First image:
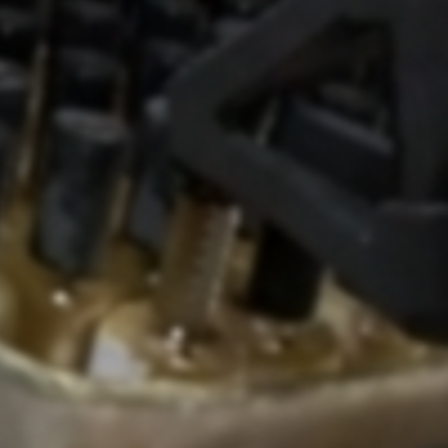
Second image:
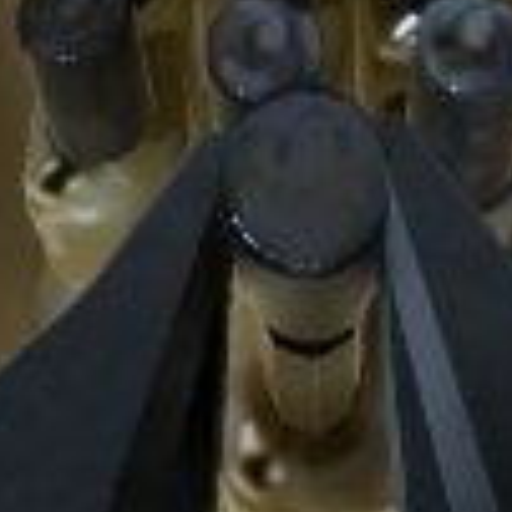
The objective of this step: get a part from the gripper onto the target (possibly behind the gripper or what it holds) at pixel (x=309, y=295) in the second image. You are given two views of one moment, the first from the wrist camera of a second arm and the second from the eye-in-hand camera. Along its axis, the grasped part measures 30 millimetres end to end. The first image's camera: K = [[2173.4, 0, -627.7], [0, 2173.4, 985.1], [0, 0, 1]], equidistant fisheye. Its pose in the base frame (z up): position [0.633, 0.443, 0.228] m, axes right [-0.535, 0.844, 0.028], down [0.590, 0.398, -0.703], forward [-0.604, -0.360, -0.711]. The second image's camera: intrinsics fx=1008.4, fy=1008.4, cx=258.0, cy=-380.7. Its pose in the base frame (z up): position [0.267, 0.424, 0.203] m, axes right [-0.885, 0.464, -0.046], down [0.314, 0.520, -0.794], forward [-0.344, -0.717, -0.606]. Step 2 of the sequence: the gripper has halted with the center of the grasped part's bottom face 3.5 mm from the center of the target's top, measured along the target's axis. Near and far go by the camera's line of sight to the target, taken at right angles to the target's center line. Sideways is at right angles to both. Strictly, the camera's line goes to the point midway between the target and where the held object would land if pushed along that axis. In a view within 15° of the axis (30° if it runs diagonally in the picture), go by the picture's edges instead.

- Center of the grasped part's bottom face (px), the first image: [203, 173]
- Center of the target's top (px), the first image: [209, 196]
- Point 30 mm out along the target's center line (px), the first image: [244, 49]
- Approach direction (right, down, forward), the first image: [-0.03, 0.70, 0.71]
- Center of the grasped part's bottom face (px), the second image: [308, 255]
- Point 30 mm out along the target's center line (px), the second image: [304, 167]
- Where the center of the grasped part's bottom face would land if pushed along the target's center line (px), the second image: [309, 268]
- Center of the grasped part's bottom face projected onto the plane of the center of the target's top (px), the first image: [199, 190]
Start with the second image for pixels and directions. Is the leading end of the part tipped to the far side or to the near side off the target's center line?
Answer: Far side
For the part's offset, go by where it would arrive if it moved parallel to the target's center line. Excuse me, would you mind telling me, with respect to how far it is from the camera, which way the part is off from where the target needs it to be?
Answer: Too far from the camera
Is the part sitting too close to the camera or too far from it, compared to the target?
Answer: Too far
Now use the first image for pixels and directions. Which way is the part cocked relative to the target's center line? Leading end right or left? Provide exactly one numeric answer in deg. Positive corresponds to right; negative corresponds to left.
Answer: -7
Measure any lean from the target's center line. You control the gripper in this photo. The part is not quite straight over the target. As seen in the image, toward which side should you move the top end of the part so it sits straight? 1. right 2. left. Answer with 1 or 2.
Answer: 2
